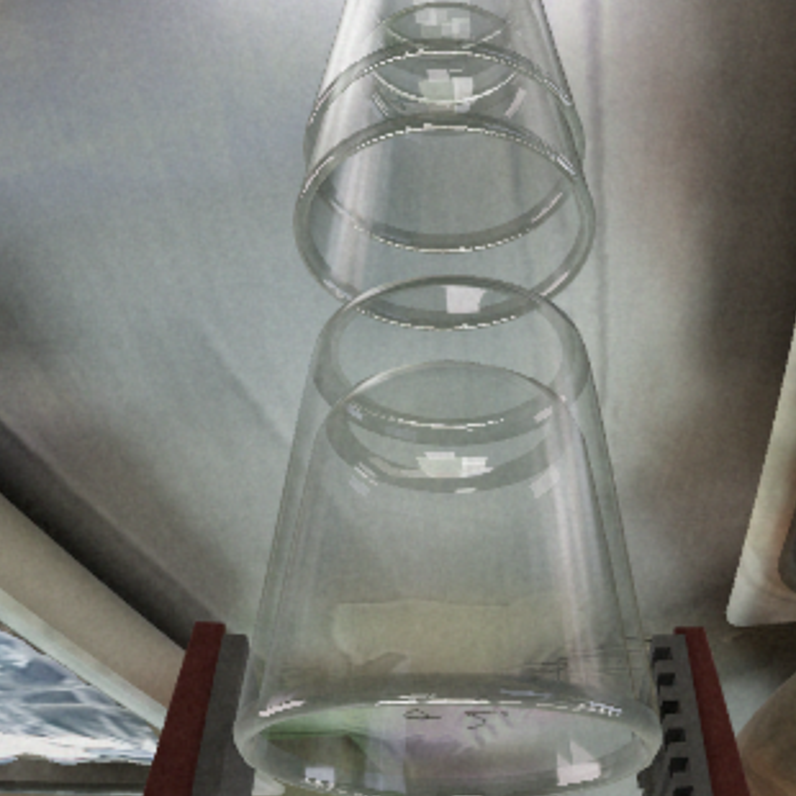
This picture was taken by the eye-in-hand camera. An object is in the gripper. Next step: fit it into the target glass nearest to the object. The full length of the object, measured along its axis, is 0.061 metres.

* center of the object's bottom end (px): [450, 356]
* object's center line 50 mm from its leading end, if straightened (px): [451, 681]
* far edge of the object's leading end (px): [450, 429]
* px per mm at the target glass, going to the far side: 4.0
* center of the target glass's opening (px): [444, 238]

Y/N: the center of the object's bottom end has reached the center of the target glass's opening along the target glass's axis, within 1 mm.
no
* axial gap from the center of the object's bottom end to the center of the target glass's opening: 31 mm
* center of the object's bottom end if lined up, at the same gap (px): [444, 384]

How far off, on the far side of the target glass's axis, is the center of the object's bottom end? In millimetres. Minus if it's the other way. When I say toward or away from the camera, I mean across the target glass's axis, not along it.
-7

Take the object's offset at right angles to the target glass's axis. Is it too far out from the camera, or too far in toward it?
Too far in toward the camera, 7 mm.
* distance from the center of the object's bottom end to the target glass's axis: 7 mm
